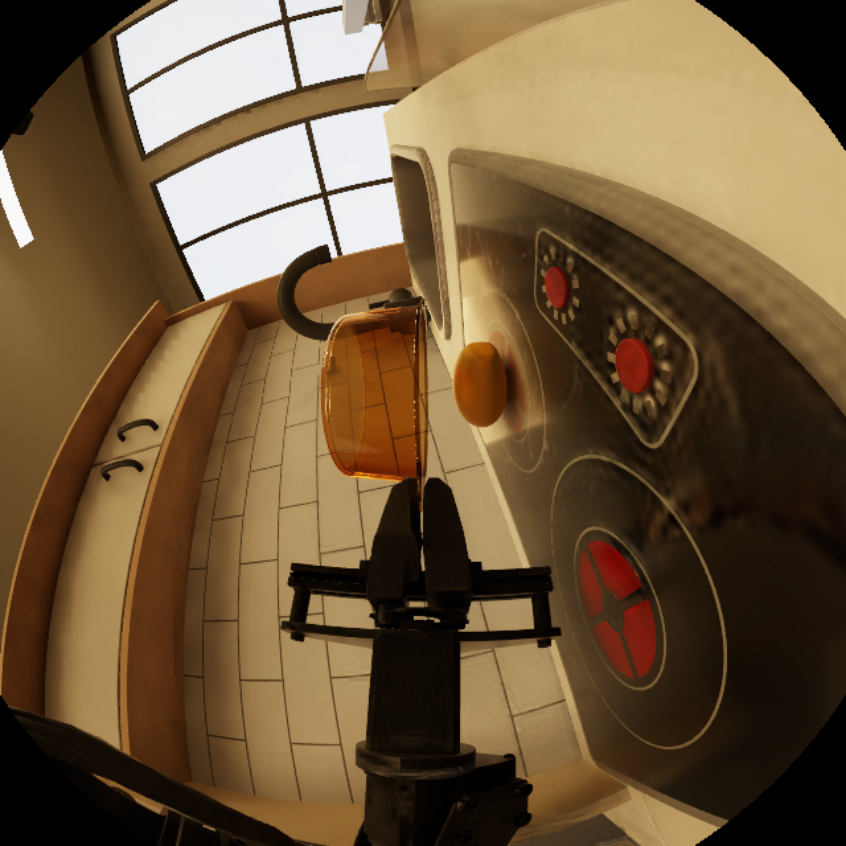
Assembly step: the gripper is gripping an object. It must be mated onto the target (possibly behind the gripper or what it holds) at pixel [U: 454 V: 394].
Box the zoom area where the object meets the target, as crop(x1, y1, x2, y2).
crop(250, 260, 550, 560)
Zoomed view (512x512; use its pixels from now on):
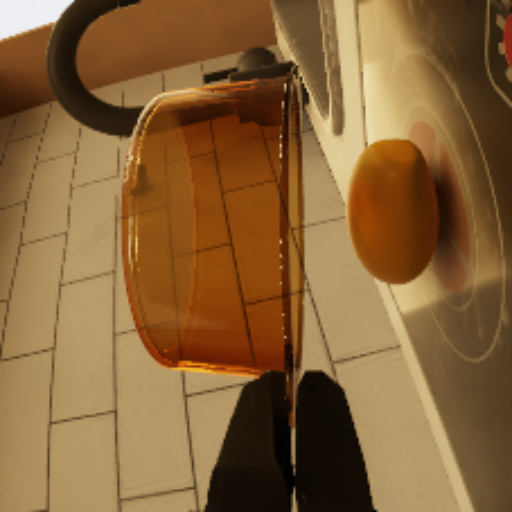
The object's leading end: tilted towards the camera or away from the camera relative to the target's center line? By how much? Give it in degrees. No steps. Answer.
Towards, 6°
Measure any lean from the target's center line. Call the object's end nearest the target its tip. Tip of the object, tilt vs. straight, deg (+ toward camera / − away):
6°
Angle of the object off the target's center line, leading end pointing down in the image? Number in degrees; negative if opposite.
12
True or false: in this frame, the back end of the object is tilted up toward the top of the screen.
True
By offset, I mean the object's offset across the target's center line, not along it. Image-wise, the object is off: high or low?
High
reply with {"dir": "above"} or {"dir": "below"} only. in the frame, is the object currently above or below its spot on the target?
{"dir": "above"}
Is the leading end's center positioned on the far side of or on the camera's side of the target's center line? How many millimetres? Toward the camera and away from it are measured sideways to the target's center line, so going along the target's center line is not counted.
Hard to tell from this view: somewhere between 17.0 mm to the camera's side and 1.0 mm to the far side. A closer look or another angle would help.
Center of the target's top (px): (350, 228)
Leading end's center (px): (298, 228)
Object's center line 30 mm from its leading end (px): (191, 230)
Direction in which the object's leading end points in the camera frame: [1.00, -0.01, -0.05]
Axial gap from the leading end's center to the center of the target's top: 14.2 mm
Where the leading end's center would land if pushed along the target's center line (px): (348, 217)
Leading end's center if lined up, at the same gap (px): (300, 239)
